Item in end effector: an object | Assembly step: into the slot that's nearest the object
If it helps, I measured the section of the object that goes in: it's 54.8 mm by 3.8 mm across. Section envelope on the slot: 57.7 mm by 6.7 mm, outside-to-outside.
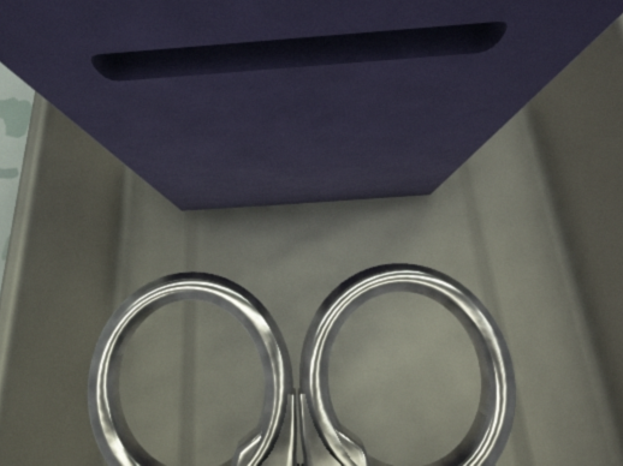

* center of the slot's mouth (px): (294, 53)
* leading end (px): (291, 267)
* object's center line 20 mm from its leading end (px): (298, 428)
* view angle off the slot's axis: 54°
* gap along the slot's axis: 28.9 mm
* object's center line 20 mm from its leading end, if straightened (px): (301, 434)
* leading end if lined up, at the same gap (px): (308, 259)
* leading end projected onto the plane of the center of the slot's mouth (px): (281, 84)
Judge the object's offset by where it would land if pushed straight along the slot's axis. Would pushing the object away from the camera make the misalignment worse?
Yes
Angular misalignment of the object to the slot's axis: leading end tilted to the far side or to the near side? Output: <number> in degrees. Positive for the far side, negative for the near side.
-6
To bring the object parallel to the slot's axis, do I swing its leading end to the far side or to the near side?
far side
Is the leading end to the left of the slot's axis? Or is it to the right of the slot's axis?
left
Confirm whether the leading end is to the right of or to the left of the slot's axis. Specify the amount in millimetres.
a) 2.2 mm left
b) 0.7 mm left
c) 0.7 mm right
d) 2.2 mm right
a
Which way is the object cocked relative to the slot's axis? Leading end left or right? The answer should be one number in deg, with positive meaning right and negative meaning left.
1
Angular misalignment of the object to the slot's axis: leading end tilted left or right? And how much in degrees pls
right, 1°
